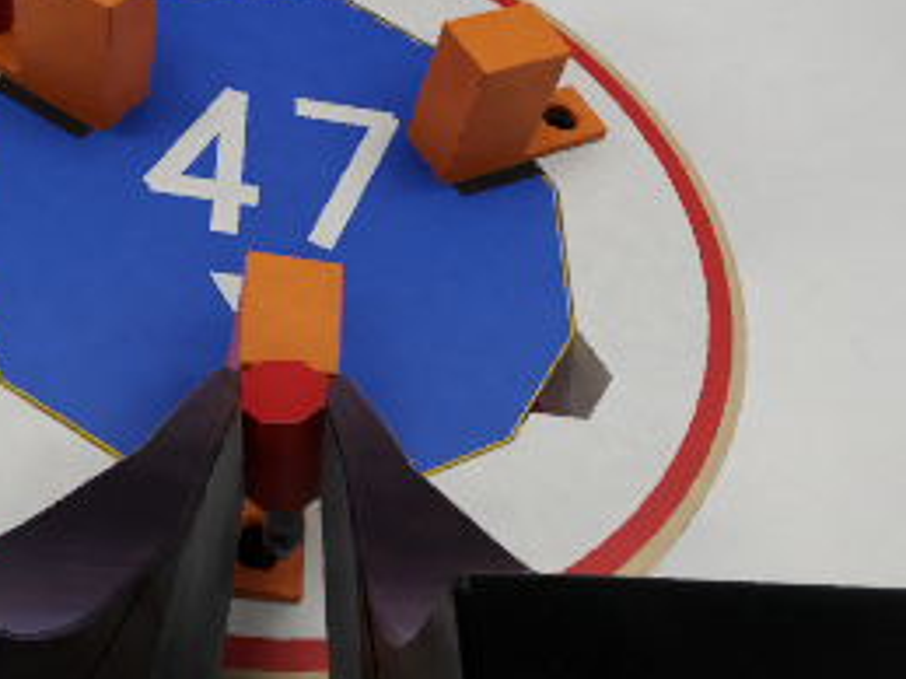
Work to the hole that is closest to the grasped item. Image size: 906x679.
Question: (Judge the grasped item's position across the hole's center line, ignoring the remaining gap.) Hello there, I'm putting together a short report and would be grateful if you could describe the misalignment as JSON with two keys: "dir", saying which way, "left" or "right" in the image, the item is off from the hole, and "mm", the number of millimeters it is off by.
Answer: {"dir": "right", "mm": 4.0}
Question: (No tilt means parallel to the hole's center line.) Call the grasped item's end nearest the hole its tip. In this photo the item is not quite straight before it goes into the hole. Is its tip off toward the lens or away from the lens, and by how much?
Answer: Toward the lens, 11.4°
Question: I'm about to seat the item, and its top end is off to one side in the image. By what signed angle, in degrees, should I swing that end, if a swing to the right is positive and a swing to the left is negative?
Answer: 13.1°
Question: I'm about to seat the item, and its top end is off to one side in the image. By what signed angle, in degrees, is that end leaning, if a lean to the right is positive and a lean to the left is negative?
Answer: -13.1°
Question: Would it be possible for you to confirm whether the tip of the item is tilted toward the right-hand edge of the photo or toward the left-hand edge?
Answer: It is tilted toward the right-hand edge.
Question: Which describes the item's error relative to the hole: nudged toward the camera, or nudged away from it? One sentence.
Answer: It's nudged toward the camera.
